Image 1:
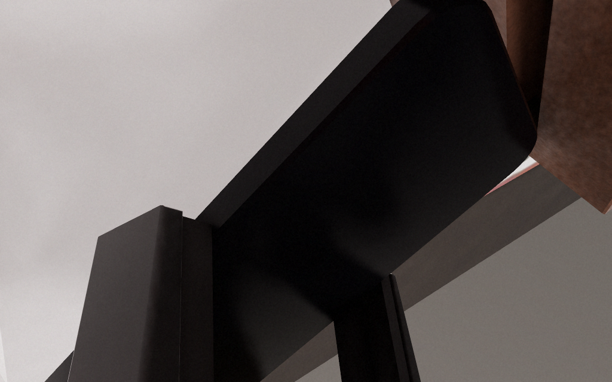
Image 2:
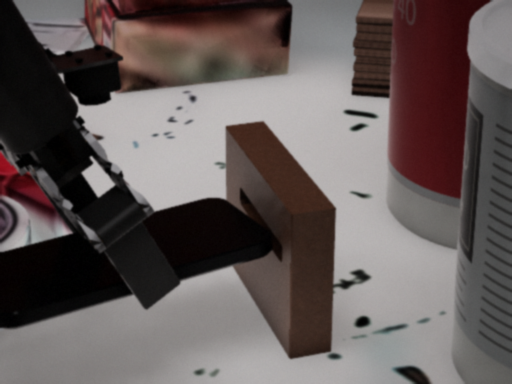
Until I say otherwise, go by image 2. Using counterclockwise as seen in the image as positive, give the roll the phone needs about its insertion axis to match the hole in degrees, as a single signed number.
-5
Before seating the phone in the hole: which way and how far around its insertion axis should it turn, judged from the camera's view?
clockwise 5°
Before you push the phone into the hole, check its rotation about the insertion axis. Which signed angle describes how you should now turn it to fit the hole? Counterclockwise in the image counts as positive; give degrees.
-5°
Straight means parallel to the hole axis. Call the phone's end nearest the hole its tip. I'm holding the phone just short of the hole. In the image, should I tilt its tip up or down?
Down
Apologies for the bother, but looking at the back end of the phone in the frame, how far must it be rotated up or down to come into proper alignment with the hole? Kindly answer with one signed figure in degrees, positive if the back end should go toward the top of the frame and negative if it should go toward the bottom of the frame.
+6°
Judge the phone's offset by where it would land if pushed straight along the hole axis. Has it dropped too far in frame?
No
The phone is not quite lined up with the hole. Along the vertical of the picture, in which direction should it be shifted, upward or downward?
Downward
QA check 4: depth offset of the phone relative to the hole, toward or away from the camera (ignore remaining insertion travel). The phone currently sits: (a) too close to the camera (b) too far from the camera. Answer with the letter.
b
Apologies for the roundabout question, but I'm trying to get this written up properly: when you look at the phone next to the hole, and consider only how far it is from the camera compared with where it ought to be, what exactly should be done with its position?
Move it closer to the camera
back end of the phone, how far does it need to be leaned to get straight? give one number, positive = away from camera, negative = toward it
+7°
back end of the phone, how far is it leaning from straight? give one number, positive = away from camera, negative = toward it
-7°
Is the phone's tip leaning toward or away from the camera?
It's leaning away from the camera.
